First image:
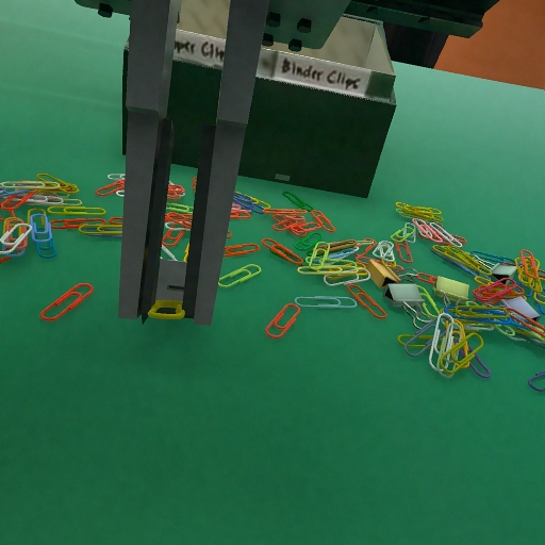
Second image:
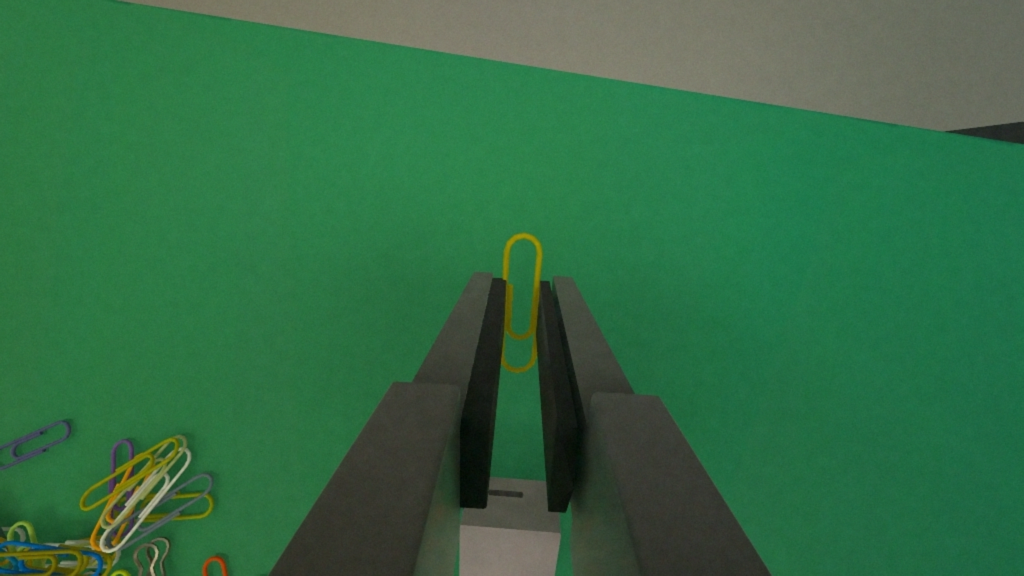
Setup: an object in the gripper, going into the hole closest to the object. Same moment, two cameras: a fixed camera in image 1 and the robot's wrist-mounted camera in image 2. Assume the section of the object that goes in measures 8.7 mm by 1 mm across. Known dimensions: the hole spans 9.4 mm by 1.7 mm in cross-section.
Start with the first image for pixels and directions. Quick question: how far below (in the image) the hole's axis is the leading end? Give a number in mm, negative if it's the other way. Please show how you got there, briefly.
Leading end at [171, 302], hole at [180, 289]
Gap along the axis ≈ 36.6 mm
Pushed straight in, it lands at [177, 294]
Its miss has a component of 5.4 px toward the bottom of the picture
Scale that way ≈ 2.86 px/mm
Offset = 5.4 / 2.86 = 1.9 mm
So: 1.9
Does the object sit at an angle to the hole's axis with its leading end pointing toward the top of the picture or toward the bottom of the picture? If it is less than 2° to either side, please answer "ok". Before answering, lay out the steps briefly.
Leading end at [171, 302]
30 mm back along its center line: [163, 315]
If it were straight, that would be at [163, 312]
The difference has a component of 2.7 px toward the bottom of the picture
At about 4.66 px/mm, that's 2.7 / 4.66 = 0.6 mm
Its back end leans asin(0.6 / 30) = 1° that way, so its leading end points toward the top of the picture
So: ok
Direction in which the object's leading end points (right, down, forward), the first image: [-0.14, -0.03, 0.99]
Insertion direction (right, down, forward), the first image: [-0.15, -0.01, 0.99]
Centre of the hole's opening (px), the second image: [505, 493]
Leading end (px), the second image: [516, 372]
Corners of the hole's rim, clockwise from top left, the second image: [488, 489], [523, 492], [523, 497], [487, 495]
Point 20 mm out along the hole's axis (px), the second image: [510, 434]
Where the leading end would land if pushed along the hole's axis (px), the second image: [508, 487]
